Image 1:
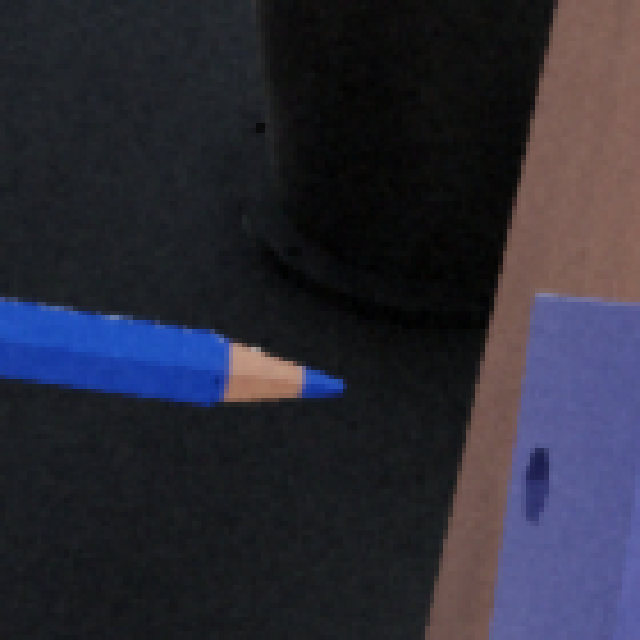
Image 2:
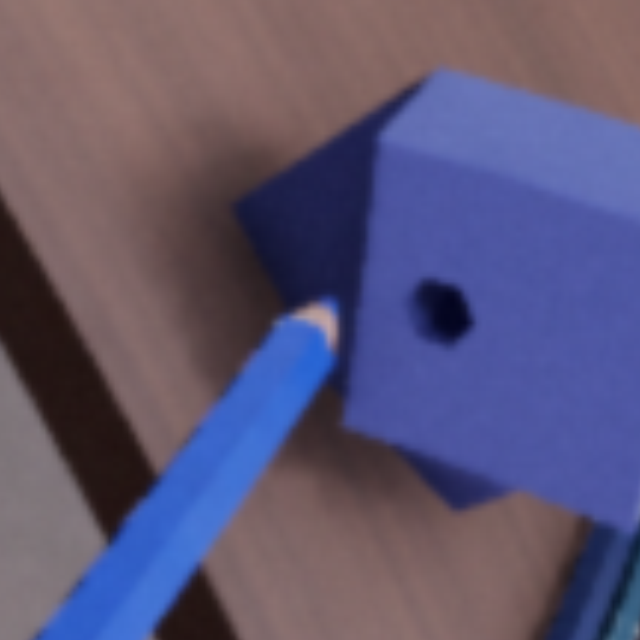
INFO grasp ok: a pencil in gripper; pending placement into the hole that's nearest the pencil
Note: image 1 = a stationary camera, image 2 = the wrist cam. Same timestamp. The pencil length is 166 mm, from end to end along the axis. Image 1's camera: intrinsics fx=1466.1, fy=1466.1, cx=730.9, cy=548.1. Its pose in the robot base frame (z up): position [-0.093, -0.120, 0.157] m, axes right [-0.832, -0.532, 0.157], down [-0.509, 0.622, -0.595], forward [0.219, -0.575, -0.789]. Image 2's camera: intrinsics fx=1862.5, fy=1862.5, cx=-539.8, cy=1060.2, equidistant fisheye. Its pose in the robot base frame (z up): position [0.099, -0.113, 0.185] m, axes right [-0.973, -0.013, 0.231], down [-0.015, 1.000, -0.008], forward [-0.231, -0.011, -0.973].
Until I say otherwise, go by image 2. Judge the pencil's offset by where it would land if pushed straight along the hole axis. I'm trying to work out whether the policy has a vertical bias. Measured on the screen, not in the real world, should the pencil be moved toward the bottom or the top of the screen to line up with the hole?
Bottom

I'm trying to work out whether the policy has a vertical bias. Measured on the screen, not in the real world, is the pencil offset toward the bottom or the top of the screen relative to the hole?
Top

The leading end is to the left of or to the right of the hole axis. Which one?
left

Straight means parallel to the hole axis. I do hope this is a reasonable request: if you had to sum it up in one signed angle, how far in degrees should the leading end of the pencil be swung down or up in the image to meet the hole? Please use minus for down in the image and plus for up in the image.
+2°

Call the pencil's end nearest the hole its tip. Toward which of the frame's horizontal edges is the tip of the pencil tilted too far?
Toward the bottom edge

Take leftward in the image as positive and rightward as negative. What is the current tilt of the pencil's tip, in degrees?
2°

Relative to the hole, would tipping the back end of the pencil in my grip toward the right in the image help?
No
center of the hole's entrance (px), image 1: [536, 485]
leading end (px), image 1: [342, 387]
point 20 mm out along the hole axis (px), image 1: [328, 464]
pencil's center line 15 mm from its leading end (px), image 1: [178, 363]
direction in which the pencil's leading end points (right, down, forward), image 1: [0.88, 0.10, 0.47]
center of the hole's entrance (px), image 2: [438, 313]
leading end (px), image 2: [332, 303]
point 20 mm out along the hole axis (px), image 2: [386, 388]
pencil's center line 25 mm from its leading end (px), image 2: [259, 406]
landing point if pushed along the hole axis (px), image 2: [383, 240]
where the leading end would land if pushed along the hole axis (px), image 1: [524, 410]
